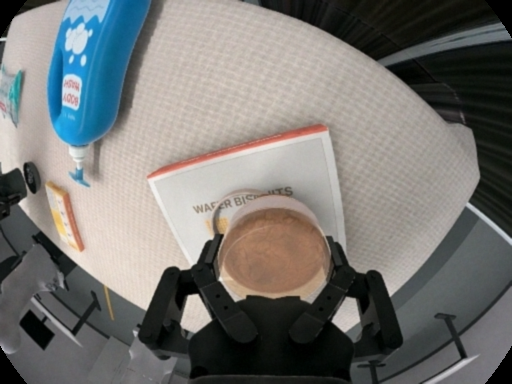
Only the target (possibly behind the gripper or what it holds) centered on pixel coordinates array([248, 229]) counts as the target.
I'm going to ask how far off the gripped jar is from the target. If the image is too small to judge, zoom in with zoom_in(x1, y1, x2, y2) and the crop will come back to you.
zoom_in(160, 144, 400, 384)
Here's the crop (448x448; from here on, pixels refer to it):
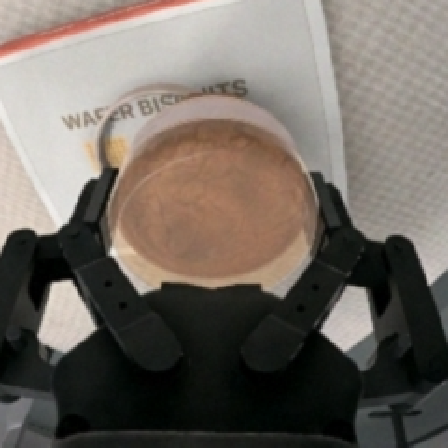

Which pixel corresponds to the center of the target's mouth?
(165,158)

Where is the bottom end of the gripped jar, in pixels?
(211,160)

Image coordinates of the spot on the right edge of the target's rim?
(234,170)

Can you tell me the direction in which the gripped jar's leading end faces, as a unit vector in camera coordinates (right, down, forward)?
[0.07, -0.31, 0.95]

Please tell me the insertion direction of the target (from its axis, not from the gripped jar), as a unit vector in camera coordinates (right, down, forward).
[0.12, -0.41, 0.91]

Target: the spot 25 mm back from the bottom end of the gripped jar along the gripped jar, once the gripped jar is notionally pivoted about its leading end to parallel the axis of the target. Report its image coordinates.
(209,191)

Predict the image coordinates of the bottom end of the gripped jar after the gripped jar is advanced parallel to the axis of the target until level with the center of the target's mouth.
(212,151)

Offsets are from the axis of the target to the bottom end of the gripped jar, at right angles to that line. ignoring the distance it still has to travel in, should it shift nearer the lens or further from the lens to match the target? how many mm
further from the lens, 10.1 mm

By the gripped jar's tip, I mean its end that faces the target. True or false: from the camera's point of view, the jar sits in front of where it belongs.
True

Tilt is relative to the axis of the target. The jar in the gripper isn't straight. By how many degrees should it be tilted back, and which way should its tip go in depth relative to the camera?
7°, tip toward the camera

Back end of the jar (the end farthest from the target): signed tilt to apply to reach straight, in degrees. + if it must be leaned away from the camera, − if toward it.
7°

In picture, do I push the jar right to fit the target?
No

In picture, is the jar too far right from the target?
Yes
